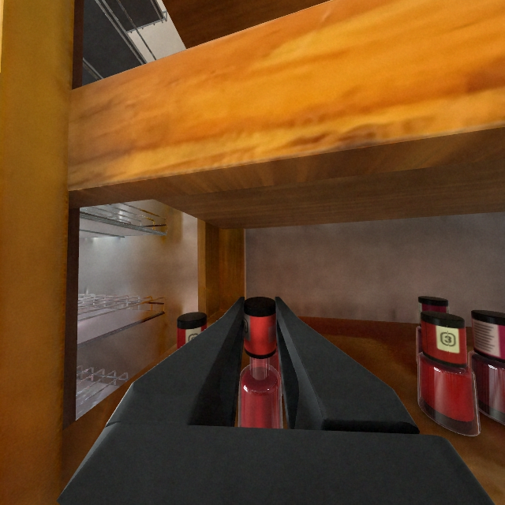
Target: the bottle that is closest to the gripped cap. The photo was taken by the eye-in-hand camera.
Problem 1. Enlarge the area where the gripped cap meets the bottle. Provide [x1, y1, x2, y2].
[220, 270, 320, 370]
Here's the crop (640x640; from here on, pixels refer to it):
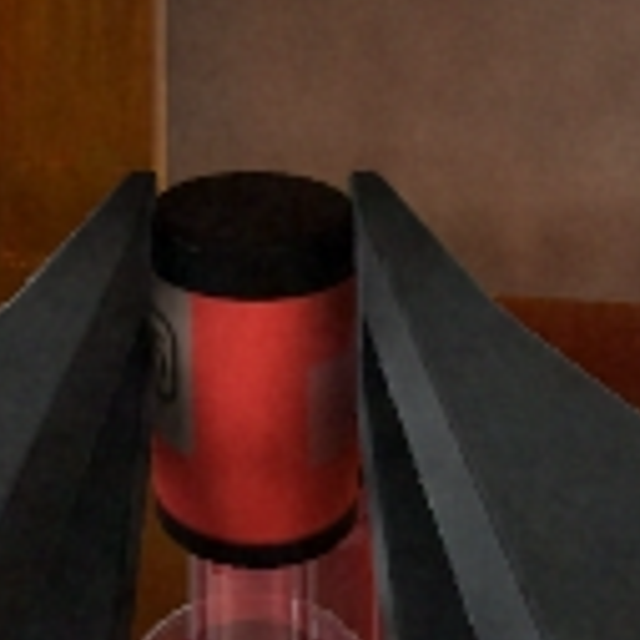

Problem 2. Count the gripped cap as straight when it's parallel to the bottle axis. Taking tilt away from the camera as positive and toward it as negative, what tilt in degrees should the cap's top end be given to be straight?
+6°

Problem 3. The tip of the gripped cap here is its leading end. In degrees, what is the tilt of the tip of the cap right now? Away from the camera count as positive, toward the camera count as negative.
+6°

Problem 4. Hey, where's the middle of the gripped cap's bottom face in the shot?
[255, 497]

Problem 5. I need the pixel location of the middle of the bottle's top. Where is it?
[251, 542]

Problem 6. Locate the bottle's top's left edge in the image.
[189, 541]

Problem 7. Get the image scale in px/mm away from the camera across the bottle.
5.6

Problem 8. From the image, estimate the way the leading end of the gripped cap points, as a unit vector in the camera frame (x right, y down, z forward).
[0.01, 1.00, 0.06]

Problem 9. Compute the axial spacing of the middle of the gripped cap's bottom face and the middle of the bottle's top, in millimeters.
4 mm

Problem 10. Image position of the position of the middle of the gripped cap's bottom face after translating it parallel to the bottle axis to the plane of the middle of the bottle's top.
[256, 540]

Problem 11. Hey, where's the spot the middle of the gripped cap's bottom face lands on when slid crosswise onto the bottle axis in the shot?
[251, 498]

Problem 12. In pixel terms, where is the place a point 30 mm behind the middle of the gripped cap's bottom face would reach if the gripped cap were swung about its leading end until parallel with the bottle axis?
[252, 210]

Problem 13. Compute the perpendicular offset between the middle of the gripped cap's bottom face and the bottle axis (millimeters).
1 mm
